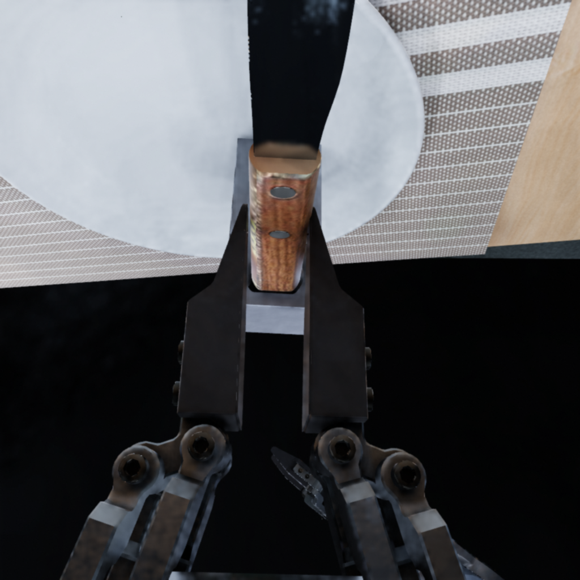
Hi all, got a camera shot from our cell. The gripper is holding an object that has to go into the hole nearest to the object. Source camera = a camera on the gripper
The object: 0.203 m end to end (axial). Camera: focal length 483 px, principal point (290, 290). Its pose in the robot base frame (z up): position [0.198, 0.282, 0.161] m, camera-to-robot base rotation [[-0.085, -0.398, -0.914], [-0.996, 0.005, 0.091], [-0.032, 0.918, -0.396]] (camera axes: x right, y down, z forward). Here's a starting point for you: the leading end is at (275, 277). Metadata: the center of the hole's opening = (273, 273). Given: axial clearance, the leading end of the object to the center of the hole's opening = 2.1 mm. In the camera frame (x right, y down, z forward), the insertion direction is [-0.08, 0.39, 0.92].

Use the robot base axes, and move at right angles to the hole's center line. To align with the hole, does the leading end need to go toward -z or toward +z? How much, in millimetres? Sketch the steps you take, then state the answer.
Move to the right ≈ -1.0 mm, along [-0.17, -0.98, 0.07]
Move further from the camera ≈ 2.6 mm, along [-0.01, -0.07, -1.00]
z: -1.0 × 0.07 + 2.6 × -1.0 = -2.7 mm
Final answer: 2.7 mm -z
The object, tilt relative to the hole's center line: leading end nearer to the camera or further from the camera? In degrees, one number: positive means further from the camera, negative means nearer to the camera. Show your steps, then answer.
Leading end at (275, 277)
50 mm back along its center line: (279, 233)
If it were straight, that would be at (284, 211)
The difference has a component of 22.1 px nearer to the camera
At about 2.78 px/mm, that's 22.1 / 2.78 = 7.9 mm
Its rear end leans asin(7.9 / 50) = 9° that way, so its leading end points further from the camera
Final answer: +9
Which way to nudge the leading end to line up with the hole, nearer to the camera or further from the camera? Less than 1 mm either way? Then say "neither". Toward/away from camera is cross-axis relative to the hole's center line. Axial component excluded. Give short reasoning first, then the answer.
Leading end at (275, 277), hole at (273, 273)
Gap along the axis ≈ 2.1 mm
Pushed straight in, it lands at (275, 279)
Its miss has a component of 5.7 px nearer to the camera
Scale that way ≈ 2.2 px/mm
Offset = 5.7 / 2.2 = 2.6 mm
Final answer: further
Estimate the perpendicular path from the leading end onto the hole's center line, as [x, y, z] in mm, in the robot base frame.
[0.1, 0.8, -2.7]
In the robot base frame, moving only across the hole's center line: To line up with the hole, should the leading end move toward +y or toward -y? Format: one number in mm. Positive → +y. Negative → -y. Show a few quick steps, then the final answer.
Move to the right ≈ -1.0 mm, along [-0.17, -0.98, 0.07]
Move further from the camera ≈ 2.6 mm, along [-0.01, -0.07, -1.00]
y: -1.0 × -0.98 + 2.6 × -0.07 = 0.8 mm
Final answer: +0.8
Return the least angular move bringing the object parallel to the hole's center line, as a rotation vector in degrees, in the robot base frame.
[2, 9, -2]
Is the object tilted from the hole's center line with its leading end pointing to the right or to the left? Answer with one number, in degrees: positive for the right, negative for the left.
+1
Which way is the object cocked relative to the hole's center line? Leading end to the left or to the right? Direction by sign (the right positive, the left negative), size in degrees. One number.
+1
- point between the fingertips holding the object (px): (280, 205)
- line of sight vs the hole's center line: 25°
